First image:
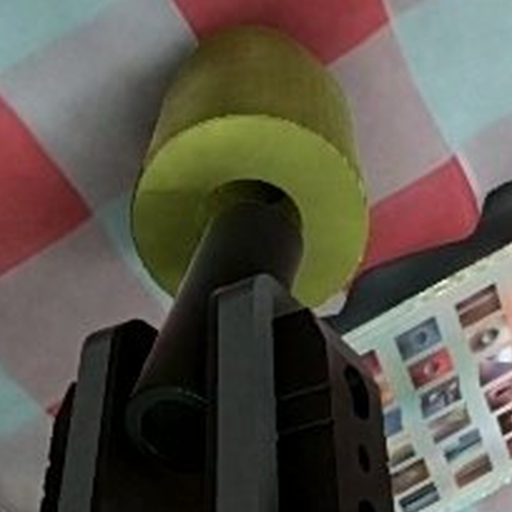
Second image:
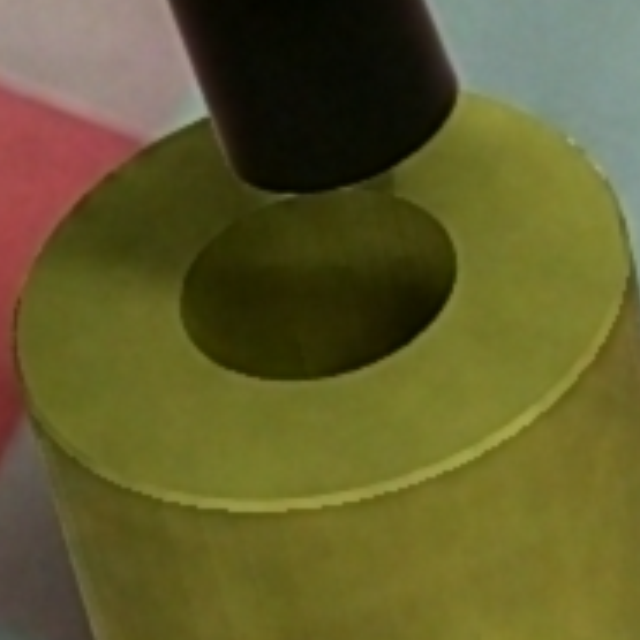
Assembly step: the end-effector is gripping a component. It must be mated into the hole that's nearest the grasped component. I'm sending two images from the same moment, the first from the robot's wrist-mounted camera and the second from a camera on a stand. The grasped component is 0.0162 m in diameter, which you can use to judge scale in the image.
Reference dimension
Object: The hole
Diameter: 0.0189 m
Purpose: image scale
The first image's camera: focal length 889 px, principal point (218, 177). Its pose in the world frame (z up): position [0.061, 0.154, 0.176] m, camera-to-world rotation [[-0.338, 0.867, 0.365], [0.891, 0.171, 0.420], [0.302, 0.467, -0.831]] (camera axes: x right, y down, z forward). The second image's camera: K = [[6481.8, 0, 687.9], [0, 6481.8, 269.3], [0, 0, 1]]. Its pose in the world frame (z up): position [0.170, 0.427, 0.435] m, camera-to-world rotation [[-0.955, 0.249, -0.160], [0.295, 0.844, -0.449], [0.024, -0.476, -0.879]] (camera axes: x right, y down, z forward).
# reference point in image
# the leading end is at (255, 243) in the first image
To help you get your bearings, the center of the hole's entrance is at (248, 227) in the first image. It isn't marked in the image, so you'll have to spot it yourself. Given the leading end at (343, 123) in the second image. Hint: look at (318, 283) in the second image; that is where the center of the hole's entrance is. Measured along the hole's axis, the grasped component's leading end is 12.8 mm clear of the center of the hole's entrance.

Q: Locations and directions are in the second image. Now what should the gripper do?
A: Swing the component's tail end 7° right and 8° toward the camera, pivoting on its leading end. Move the component 4.2 mm left. Then push it straight in.
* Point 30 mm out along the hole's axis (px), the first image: (240, 325)
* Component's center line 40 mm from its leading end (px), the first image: (185, 412)
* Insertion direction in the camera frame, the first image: [0.07, -0.43, 0.90]
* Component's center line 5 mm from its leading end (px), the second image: (319, 62)
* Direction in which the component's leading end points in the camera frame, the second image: [0.29, 0.79, 0.55]
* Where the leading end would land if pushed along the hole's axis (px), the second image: (378, 265)
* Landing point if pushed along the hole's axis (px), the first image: (257, 207)
